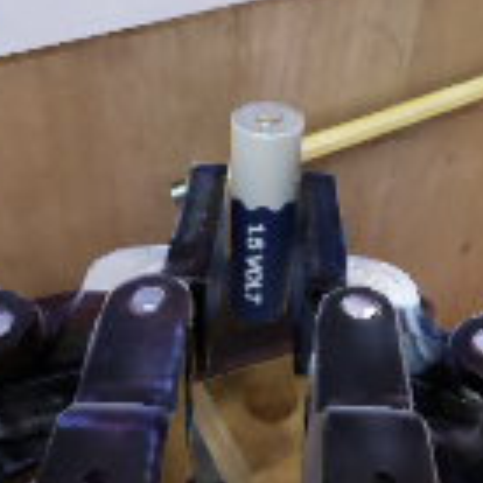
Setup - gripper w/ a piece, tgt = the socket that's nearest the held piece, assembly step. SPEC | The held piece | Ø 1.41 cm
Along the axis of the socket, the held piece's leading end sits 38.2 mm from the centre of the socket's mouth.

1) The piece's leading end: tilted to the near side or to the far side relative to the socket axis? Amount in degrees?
2° to the near side

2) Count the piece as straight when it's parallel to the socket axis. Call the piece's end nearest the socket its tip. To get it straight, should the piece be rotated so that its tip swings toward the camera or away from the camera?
Away from the camera

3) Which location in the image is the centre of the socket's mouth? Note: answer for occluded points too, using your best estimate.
[272, 399]

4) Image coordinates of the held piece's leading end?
[258, 302]

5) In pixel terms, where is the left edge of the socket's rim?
[245, 398]

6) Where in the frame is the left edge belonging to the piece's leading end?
[228, 300]

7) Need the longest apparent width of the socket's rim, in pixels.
54

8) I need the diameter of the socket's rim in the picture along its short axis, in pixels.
46

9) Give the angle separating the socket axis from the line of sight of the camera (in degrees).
35

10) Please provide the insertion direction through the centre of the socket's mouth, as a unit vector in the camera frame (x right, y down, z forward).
[-0.11, 0.79, 0.60]

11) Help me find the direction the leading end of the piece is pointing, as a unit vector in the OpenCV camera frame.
[-0.11, 0.81, 0.57]

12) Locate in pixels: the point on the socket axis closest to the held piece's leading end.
[279, 304]

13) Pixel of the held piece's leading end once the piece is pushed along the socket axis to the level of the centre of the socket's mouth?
[254, 397]

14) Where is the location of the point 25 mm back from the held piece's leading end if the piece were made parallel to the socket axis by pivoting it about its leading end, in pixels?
[262, 221]
